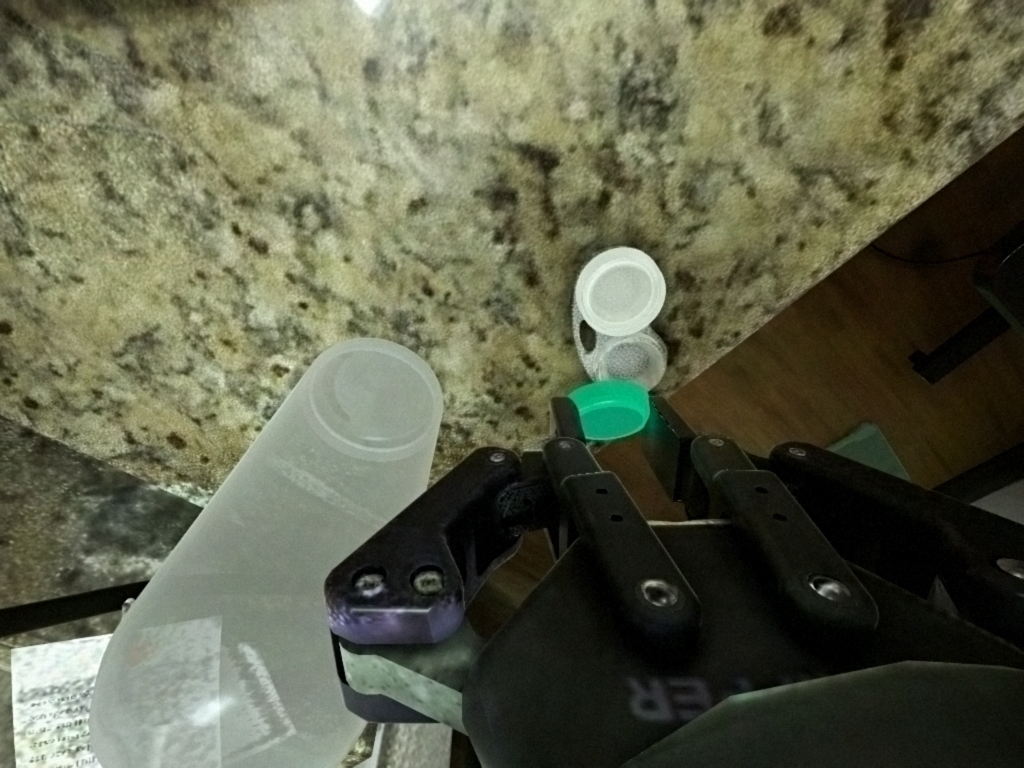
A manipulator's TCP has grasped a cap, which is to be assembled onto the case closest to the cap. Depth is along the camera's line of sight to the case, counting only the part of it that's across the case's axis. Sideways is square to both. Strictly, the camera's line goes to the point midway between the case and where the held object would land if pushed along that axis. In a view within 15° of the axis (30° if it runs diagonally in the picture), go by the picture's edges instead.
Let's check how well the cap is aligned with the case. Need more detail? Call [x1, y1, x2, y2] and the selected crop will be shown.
[530, 300, 730, 500]
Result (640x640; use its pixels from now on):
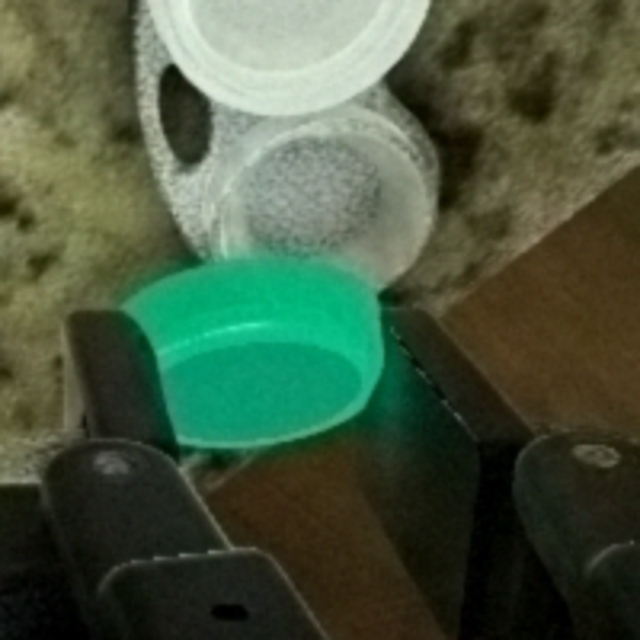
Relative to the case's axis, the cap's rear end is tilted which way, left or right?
left
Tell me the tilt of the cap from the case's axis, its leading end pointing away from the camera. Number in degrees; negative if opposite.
-24
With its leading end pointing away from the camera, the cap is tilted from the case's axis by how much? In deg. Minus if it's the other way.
-24
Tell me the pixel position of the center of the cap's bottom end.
(241,328)
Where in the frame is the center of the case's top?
(323,223)
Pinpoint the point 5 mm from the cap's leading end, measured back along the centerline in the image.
(246,366)
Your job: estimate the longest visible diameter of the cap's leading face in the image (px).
276 px
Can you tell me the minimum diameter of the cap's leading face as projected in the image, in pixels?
130 px
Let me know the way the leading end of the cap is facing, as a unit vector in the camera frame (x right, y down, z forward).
[-0.02, -0.85, 0.53]
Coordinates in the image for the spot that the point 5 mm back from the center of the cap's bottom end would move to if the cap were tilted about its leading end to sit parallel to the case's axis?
(249,353)
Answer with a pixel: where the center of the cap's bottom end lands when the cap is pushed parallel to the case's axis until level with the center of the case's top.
(215,253)
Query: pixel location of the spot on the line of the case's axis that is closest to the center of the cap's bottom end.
(358,296)
